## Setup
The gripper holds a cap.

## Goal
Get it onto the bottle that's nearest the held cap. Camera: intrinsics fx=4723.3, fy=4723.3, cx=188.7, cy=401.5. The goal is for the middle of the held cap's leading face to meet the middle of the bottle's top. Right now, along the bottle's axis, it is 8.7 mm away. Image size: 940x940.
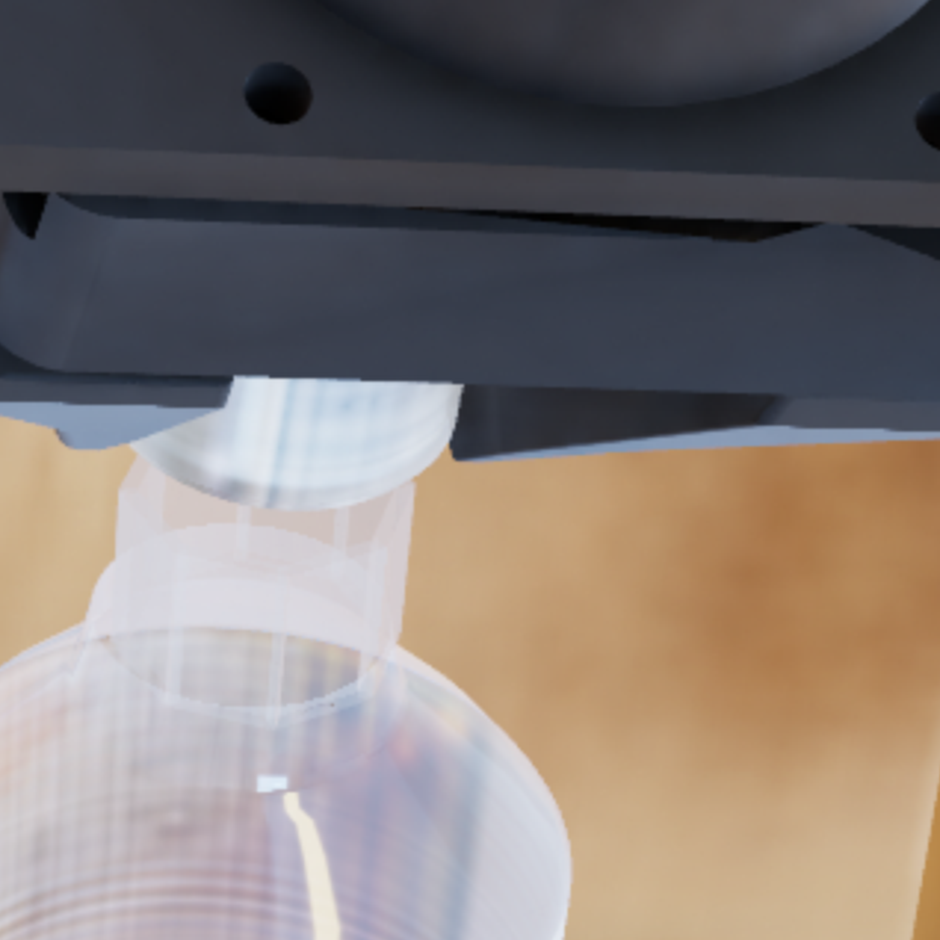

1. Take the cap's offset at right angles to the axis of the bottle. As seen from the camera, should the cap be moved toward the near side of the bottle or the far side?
far

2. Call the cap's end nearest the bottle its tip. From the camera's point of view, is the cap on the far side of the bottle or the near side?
The near side

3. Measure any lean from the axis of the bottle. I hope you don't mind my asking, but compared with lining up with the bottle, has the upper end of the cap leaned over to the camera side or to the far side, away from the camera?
Camera side

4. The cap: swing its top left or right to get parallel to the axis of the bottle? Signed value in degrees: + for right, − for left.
-4
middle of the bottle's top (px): (267, 486)
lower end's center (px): (270, 405)
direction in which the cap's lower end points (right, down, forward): [-0.12, 0.77, 0.62]
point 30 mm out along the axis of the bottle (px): (292, 172)
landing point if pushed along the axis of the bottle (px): (264, 493)
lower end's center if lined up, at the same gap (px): (274, 398)
